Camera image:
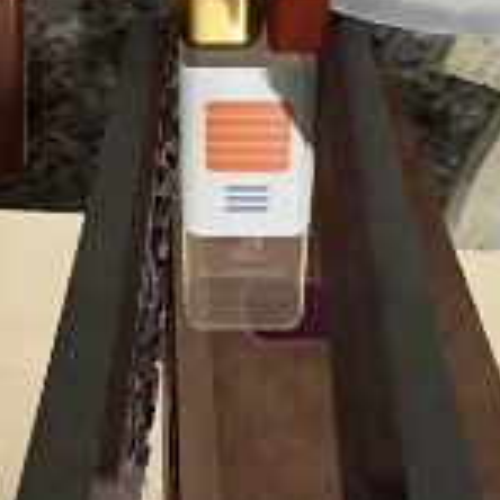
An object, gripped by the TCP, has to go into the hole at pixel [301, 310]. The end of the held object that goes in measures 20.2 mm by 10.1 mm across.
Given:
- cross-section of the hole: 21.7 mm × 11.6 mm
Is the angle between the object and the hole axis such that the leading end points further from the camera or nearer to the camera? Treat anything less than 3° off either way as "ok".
ok
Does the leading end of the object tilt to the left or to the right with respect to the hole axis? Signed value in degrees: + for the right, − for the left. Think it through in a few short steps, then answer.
Leading end at (243, 308)
50 mm back along its center line: (248, 89)
If it were straight, that would be at (295, 106)
The difference has a component of 50.9 px to the left
At about 7.0 px/mm, that's 50.9 / 7.0 = 7.3 mm
Its back end leans asin(7.3 / 50) = 8° that way, so its leading end points to the right
So: 8
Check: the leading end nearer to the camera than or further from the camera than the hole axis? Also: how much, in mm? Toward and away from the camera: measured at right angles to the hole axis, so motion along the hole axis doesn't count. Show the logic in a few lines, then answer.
Leading end at (243, 308), hole at (301, 310)
Gap along the axis ≈ 15.5 mm
Pushed straight in, it lands at (231, 357)
Its miss has a component of 69.9 px nearer to the camera
Scale that way ≈ 5.03 px/mm
Offset = 69.9 / 5.03 = 13.9 mm
So: nearer, 13.9 mm
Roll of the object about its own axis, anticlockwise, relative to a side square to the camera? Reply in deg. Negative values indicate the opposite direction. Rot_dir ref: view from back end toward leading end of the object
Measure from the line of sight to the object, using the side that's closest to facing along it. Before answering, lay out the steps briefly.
Across its leading end, its midline runs from (188, 308) to (298, 309)
Square to the camera, that would run from (188, 307) to (298, 310)
So it's rolled about 2° anticlockwise
So: 2
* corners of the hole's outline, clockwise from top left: (244, 282), (347, 281), (360, 338), (251, 340)
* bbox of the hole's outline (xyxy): [244, 281, 360, 340]
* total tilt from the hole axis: 8°
